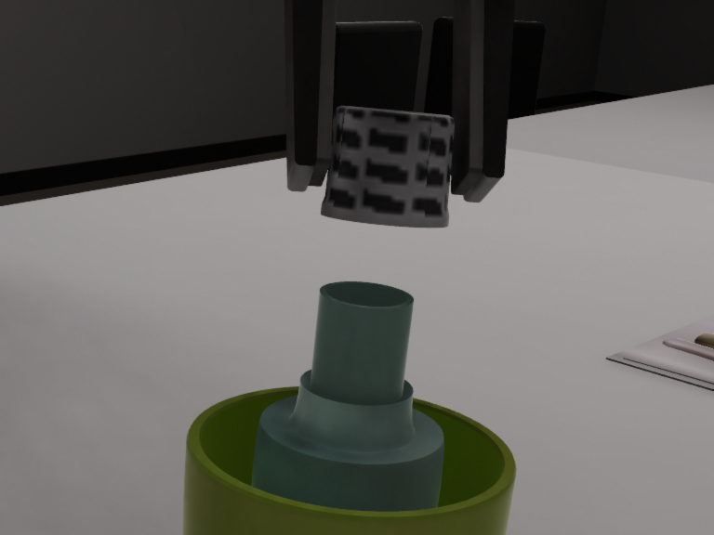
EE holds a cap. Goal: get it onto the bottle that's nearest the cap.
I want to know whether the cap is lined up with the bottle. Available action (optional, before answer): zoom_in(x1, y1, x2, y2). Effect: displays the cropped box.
zoom_in(180, 50, 490, 360)
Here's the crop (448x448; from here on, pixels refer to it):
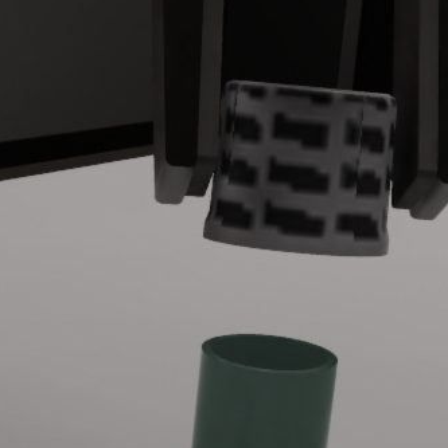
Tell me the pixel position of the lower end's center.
(295, 244)
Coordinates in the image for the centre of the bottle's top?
(269, 352)
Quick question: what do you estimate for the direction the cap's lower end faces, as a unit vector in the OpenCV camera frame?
[-0.09, 0.99, 0.13]
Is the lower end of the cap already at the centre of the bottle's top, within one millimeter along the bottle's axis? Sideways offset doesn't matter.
no
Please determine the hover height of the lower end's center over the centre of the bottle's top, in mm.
15
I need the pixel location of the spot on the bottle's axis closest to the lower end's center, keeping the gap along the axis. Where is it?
(280, 252)
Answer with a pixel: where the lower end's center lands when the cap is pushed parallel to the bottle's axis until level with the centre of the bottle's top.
(285, 342)
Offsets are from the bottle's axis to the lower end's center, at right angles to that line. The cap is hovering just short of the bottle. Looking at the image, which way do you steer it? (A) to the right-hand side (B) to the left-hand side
B
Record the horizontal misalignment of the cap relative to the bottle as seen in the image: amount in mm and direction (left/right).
2 mm right
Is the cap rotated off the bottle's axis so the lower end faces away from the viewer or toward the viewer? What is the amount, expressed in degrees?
7 deg toward
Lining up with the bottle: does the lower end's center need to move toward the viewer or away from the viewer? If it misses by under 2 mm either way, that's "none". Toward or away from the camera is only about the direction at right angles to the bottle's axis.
toward
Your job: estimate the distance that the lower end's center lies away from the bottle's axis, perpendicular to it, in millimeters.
7
